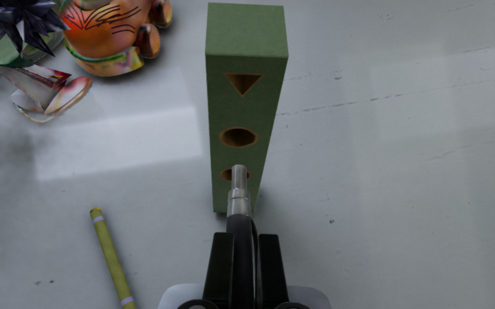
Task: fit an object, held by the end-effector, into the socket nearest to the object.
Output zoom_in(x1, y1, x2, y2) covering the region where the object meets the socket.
zoom_in(120, 60, 320, 260)
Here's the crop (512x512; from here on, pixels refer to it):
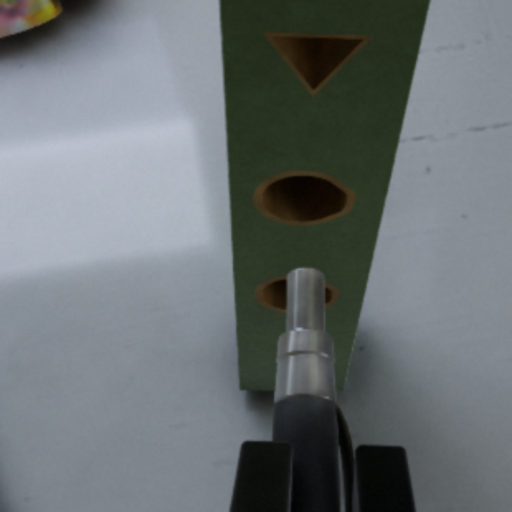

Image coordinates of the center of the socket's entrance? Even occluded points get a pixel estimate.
[304, 199]

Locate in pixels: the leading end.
[305, 274]

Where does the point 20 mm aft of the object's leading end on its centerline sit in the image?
[305, 392]

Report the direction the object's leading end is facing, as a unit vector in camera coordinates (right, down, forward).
[-0.01, -0.89, 0.46]

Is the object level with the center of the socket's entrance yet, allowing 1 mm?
No

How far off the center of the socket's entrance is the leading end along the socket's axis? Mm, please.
21.9 mm

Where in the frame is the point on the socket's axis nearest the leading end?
[305, 304]

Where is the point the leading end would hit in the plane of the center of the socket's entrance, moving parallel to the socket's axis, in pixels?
[305, 166]

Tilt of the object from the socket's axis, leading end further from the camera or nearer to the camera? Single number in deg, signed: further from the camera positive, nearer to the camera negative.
-3

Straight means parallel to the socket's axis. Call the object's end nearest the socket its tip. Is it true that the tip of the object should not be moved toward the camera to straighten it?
Yes

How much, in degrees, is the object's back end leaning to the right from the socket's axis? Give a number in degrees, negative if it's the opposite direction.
0

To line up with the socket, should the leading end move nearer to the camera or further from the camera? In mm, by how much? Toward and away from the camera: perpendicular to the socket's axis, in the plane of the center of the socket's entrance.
10.8 mm further

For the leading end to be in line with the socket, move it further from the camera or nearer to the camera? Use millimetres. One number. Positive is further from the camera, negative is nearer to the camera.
10.8
